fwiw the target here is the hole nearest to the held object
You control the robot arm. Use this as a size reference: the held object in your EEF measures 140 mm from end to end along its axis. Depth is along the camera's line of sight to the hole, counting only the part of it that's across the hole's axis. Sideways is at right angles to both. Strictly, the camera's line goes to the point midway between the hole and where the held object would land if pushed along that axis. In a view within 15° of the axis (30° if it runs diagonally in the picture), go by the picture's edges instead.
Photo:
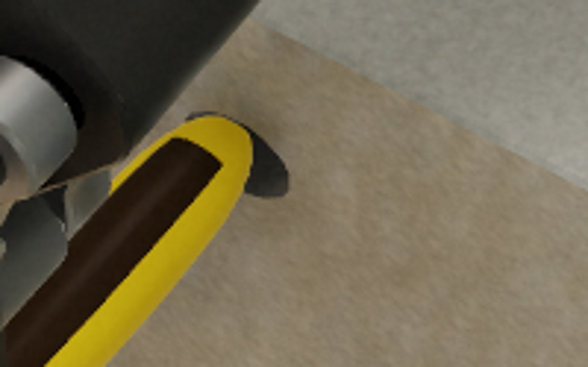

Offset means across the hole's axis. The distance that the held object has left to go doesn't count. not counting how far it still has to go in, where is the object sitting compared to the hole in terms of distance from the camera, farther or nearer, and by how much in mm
nearer, 4.7 mm
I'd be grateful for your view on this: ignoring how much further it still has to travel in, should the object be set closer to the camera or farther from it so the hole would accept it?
farther
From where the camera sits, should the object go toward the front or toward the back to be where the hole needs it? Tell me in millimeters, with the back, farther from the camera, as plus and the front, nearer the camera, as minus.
+4.7 mm
